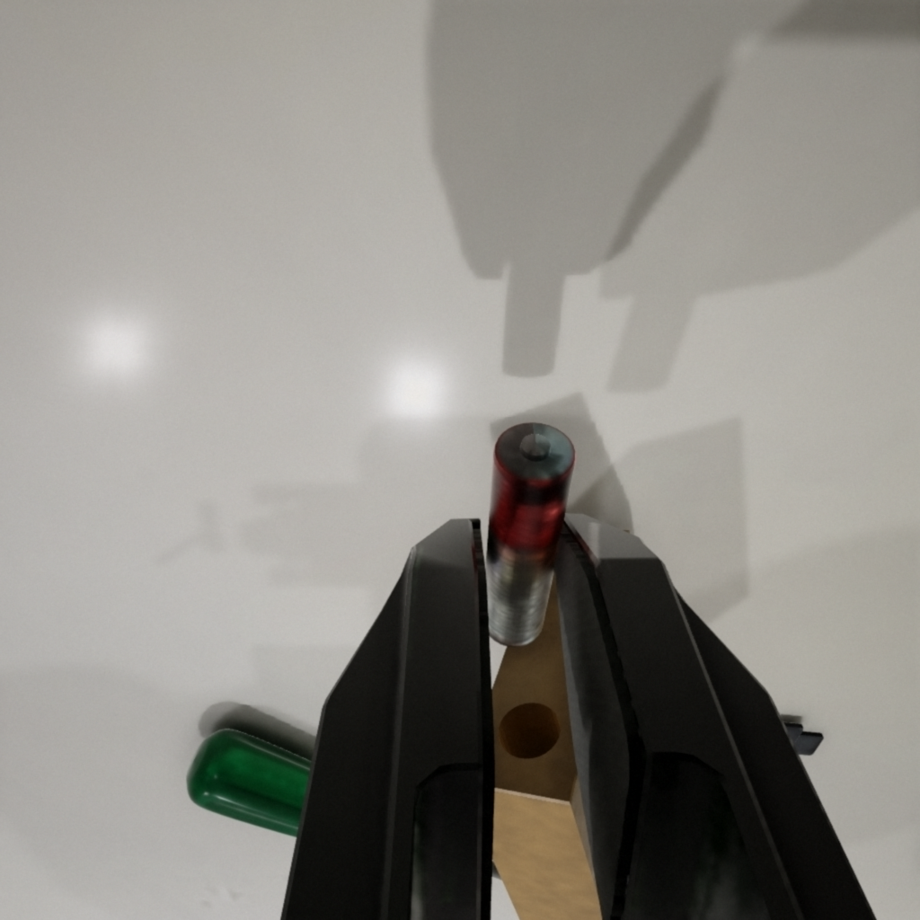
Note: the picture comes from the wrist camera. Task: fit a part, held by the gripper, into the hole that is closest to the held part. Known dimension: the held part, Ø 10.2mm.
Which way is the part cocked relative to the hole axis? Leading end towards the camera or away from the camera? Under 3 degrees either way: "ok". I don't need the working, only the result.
Away
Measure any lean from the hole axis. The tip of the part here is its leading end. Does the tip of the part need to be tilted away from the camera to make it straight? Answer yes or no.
no
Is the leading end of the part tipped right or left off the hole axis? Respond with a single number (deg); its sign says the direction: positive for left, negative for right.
12
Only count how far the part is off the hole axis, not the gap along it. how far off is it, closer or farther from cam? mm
farther, 8.2 mm
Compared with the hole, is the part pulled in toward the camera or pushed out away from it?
Pushed out
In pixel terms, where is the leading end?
(512, 621)
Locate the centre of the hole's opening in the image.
(529, 729)
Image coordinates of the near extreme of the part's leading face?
(519, 649)
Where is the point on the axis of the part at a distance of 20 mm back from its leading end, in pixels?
(521, 555)
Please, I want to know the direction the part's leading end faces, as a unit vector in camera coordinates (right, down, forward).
[-0.01, 0.66, 0.75]
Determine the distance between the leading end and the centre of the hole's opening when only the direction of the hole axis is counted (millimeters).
17.7
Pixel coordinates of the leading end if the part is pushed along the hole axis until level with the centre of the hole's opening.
(532, 687)
